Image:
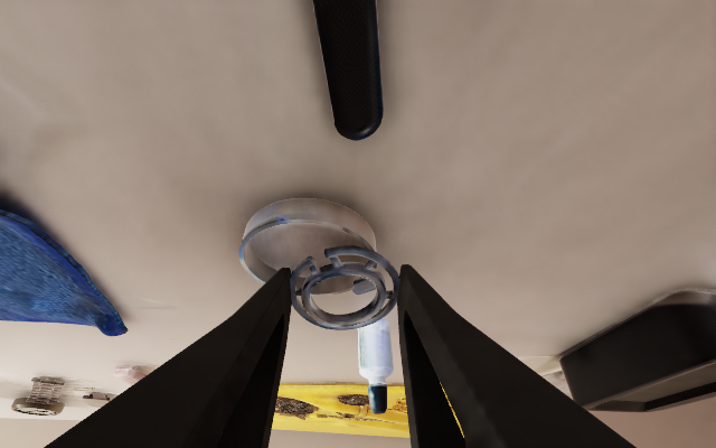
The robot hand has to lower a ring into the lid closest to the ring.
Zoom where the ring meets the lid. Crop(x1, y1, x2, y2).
crop(160, 130, 460, 430)
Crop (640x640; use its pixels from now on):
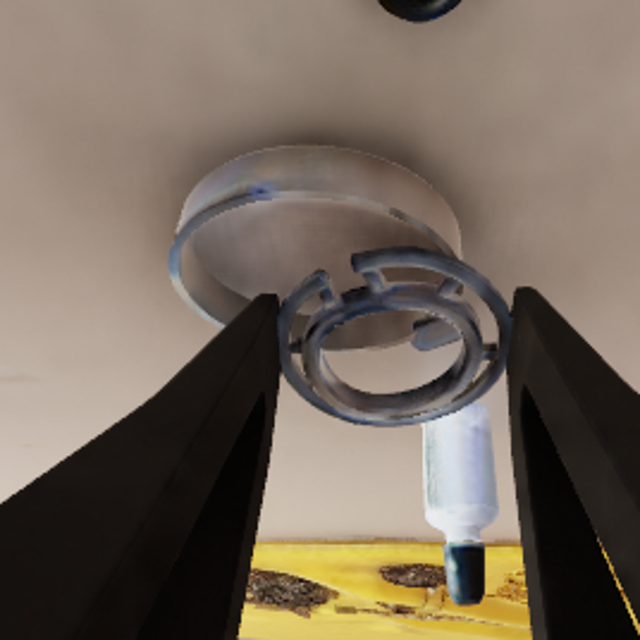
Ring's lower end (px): (390, 338)
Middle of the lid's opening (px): (318, 285)
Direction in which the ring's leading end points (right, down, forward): [-0.01, -0.58, 0.82]
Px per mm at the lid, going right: 6.2
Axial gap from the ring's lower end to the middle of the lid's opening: 7.2 mm
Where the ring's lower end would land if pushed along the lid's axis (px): (391, 300)
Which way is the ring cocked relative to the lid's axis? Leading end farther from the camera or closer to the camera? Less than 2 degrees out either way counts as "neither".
Farther
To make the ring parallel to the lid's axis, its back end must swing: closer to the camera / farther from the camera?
Farther
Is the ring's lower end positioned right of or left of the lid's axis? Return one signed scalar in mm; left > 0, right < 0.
-12.2
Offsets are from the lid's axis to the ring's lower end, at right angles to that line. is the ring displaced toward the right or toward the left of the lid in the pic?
toward the right
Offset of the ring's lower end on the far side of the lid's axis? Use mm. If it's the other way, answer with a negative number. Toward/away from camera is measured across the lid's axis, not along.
3.4
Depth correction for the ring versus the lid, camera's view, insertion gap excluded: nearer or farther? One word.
nearer
